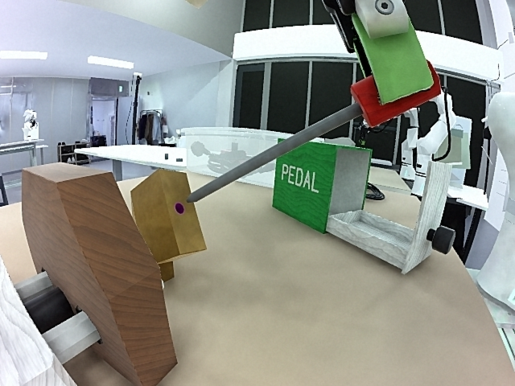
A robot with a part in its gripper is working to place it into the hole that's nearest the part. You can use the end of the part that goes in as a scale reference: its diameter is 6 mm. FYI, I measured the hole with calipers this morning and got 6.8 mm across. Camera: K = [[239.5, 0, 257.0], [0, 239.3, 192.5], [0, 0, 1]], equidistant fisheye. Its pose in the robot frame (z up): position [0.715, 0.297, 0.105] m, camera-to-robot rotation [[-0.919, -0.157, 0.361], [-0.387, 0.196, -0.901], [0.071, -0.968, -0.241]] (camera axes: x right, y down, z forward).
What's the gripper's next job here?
Shift the part 1 mm toward the bottom of the picture and 2 mm toward the viewer. Then push it straight in.

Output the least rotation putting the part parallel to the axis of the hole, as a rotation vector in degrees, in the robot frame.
[0, -1, -1]

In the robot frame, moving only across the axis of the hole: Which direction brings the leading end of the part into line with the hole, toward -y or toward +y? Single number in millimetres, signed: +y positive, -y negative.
+2

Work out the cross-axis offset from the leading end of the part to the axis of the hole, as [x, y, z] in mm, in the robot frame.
[-0.9, 2.2, -1.5]

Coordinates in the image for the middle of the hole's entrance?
(179, 208)

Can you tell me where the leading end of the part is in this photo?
(187, 201)

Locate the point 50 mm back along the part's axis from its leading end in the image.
(255, 162)

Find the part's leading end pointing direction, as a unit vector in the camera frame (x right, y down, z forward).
[-0.81, 0.40, 0.42]

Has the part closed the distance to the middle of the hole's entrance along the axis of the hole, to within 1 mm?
No

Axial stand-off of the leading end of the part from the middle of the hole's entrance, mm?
6 mm

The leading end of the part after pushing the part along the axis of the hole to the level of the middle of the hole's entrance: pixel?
(180, 204)
